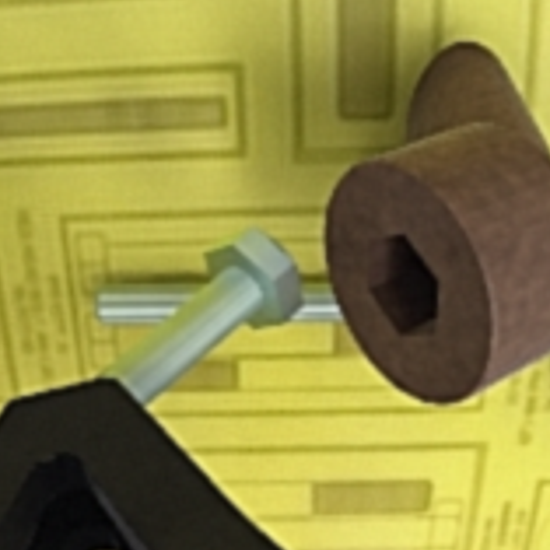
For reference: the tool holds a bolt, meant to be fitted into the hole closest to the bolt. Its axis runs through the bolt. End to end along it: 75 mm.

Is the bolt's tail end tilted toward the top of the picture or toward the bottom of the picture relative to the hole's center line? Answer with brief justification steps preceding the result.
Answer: Leading end at [268, 266]
20 mm back along its center line: [168, 351]
If it were straight, that would be at [143, 315]
The difference has a component of 42.8 px toward the bottom of the picture
At about 7.7 px/mm, that's 42.8 / 7.7 = 5.6 mm
Its tail end leans asin(5.6 / 20) = 16° that way, so its leading end points toward the top of the picture
Answer: Down
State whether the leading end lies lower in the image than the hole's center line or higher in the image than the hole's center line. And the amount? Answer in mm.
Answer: 9.4 mm higher
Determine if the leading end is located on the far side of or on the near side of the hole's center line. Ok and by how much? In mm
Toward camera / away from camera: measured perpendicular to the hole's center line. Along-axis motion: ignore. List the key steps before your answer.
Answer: Leading end at [268, 266], hole at [401, 286]
Gap along the axis ≈ 13.1 mm
Pushed straight in, it lands at [342, 237]
Its miss has a component of 36.9 px to the far side
Scale that way ≈ 4.01 px/mm
Offset = 36.9 / 4.01 = 9.2 mm
Answer: 9.2 mm to the far side
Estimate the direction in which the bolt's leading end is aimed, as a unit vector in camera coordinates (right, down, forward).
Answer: [0.71, -0.57, 0.40]
